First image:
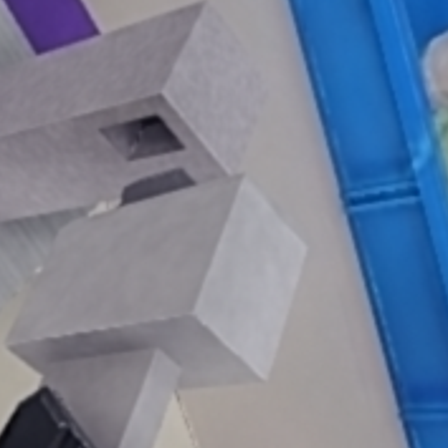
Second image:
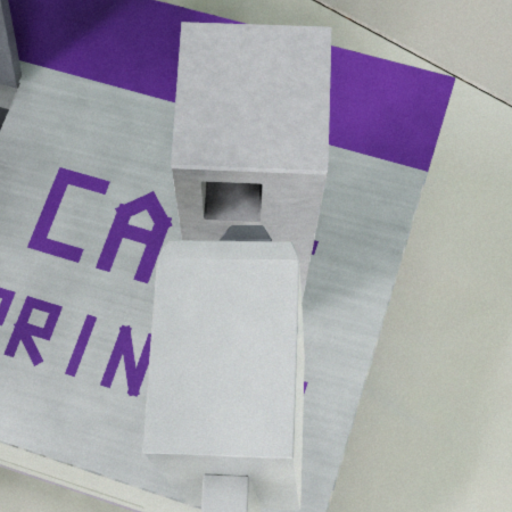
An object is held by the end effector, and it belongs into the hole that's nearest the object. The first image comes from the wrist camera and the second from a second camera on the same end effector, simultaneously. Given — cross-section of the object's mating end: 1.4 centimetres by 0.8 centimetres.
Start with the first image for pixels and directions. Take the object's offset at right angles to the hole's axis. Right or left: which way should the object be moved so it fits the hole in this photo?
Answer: left
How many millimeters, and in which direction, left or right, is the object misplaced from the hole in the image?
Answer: 8.0 mm, right
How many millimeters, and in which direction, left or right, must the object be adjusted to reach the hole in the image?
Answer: 8.0 mm, left
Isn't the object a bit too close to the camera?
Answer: Yes
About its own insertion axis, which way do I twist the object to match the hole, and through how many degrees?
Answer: Clockwise, through 4 degrees.
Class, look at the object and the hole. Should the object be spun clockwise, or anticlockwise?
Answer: clockwise
